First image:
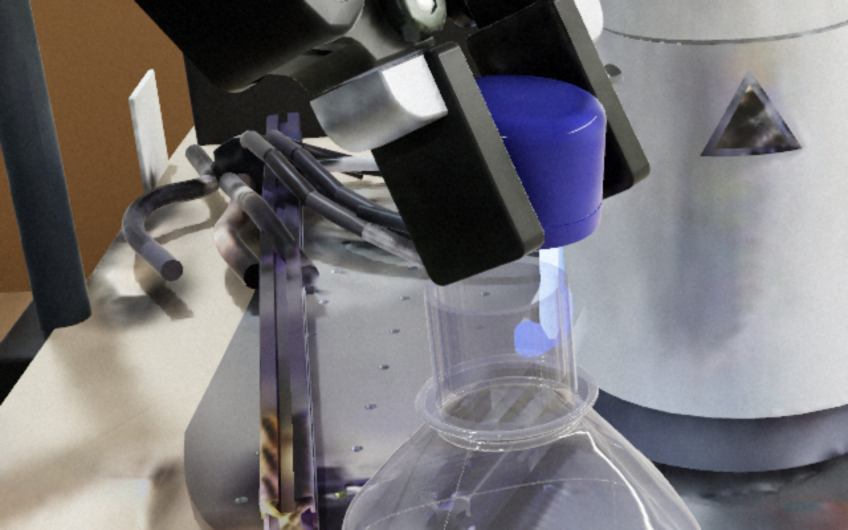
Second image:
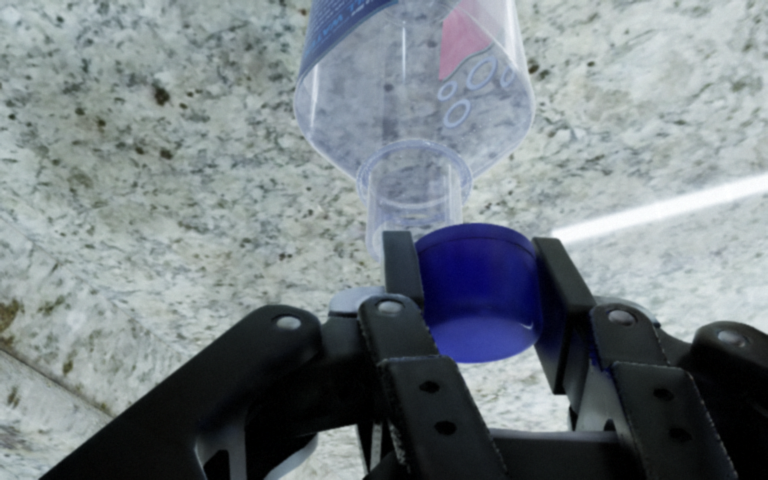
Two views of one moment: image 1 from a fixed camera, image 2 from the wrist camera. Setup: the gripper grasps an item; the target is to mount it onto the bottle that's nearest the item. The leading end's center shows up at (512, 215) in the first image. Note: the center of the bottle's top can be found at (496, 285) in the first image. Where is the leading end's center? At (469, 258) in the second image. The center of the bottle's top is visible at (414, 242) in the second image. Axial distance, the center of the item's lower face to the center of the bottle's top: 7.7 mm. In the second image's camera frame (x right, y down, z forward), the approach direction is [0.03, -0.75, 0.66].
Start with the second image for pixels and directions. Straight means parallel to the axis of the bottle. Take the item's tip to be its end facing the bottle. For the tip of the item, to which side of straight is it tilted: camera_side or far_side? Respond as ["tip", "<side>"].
["tip", "camera_side"]
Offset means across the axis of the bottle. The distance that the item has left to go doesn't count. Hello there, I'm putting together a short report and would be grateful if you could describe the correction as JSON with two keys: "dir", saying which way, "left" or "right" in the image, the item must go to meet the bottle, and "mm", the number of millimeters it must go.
{"dir": "left", "mm": 14}
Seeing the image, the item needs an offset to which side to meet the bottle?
The left
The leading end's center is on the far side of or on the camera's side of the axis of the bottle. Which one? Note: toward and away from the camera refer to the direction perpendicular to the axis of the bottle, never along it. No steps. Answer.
Camera's side
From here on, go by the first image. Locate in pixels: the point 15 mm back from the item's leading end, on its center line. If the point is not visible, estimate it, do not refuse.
(516, 136)
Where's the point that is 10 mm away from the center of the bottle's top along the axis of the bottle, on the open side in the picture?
(491, 231)
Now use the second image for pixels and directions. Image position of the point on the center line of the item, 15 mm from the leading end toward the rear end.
(474, 313)
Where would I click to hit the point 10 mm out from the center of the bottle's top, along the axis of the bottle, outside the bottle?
(414, 273)
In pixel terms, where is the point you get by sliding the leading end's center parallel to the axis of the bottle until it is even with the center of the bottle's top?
(468, 234)
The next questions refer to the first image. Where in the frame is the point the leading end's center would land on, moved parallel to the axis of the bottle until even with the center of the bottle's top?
(516, 255)
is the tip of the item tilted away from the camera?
yes
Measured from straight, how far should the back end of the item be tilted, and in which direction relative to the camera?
3°, away from the camera
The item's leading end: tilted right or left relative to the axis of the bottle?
Left
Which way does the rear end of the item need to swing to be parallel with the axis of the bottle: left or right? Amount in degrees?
7° left
